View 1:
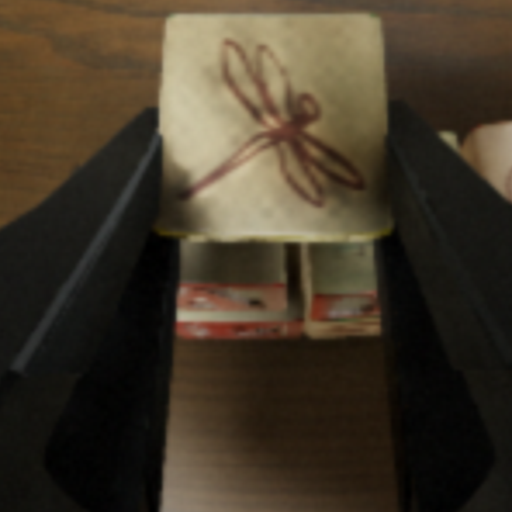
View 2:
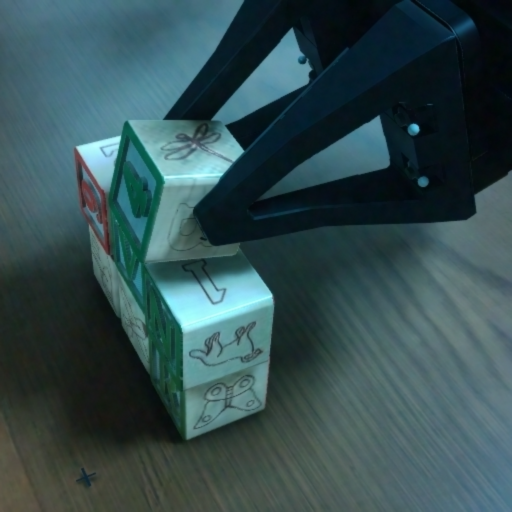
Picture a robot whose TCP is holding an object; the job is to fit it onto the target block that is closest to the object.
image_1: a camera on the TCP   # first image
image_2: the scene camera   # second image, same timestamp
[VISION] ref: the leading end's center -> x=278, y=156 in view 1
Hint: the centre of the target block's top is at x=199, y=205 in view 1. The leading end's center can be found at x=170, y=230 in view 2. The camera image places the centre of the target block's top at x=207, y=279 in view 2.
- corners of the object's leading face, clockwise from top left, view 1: x=195, y=72, x=361, y=71, x=368, y=240, x=189, y=240
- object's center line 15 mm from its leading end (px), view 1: x=275, y=141
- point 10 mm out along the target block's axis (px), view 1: x=193, y=186
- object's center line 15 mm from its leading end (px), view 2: x=181, y=189
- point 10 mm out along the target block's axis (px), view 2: x=208, y=254
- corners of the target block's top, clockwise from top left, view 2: x=141, y=262, x=232, y=236, x=275, y=296, x=179, y=327
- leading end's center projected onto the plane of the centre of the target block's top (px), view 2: x=171, y=254
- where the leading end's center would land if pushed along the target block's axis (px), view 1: x=279, y=176
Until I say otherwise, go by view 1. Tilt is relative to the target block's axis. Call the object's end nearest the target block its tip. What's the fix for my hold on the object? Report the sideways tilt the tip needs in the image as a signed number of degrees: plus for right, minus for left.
-4°
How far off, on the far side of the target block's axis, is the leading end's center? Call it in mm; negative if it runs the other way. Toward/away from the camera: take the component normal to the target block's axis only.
+3.1
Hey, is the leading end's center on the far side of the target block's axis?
yes
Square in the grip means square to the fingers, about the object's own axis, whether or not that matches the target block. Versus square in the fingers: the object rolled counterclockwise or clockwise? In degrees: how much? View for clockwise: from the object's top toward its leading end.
1° clockwise
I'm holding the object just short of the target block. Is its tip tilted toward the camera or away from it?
Away from the camera.
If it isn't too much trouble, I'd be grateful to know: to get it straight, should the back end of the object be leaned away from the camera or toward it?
Away
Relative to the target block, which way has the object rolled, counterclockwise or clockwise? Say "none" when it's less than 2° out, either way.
none
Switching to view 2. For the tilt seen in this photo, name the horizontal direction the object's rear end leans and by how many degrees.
Right, 13°
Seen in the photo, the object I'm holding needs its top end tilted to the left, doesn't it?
Yes
